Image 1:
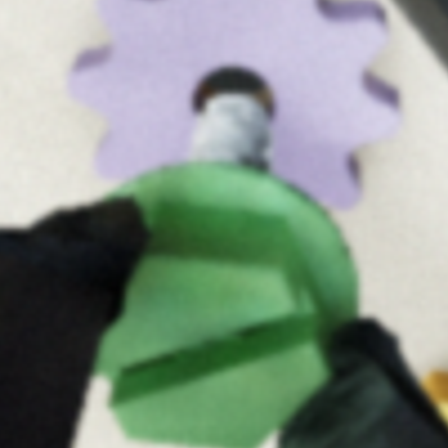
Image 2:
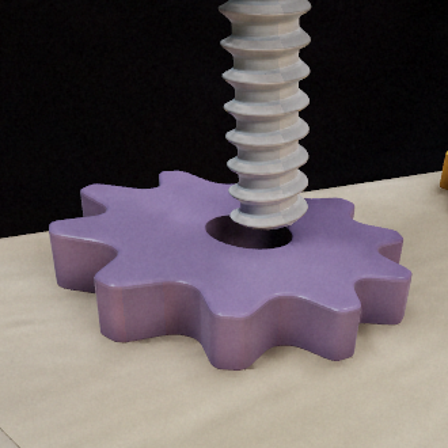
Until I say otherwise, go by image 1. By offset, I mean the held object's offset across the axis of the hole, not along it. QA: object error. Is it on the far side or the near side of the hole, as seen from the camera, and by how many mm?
Far side, 2 mm
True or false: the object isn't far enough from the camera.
False
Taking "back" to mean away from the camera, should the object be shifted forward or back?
forward
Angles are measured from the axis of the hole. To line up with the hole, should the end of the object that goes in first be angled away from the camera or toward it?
toward
